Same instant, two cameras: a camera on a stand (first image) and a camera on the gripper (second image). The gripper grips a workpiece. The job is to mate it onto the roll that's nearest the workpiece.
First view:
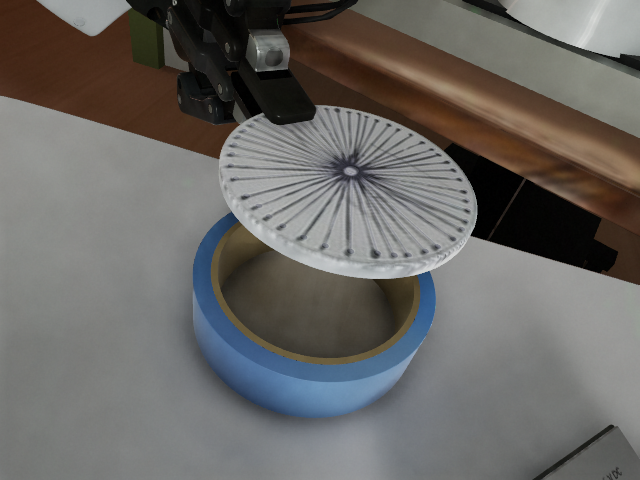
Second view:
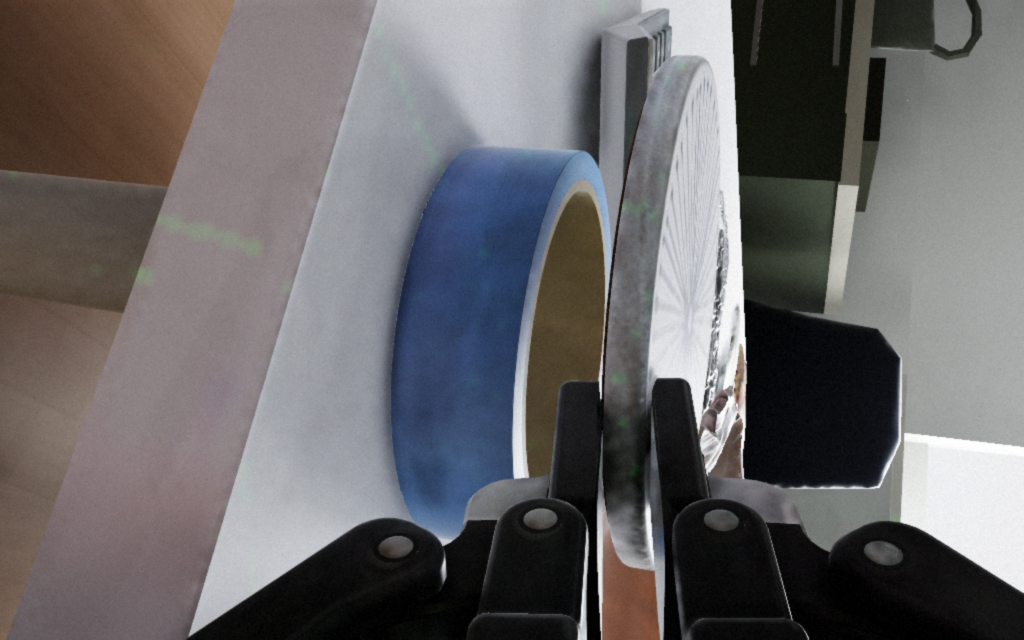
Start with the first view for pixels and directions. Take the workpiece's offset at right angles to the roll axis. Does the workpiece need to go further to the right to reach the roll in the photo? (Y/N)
N
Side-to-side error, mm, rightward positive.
2.0 mm
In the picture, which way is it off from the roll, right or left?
right
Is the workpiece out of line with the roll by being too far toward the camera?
No
